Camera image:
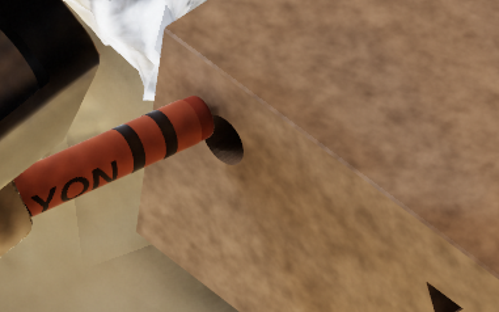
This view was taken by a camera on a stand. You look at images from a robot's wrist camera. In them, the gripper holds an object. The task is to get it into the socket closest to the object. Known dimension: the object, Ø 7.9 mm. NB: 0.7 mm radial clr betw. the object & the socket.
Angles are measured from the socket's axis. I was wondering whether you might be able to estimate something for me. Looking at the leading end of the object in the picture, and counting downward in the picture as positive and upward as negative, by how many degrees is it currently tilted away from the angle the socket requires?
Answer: +9°
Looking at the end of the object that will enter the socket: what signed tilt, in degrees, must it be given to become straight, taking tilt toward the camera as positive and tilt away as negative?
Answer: -6°
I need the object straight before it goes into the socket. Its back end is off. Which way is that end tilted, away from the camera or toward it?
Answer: Away from the camera.
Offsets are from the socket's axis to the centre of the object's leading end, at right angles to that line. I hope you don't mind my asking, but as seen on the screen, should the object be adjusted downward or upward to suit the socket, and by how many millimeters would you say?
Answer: Downward, 5.2 mm
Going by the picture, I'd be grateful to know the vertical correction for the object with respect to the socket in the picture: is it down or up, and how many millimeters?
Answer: Down, 5.2 mm
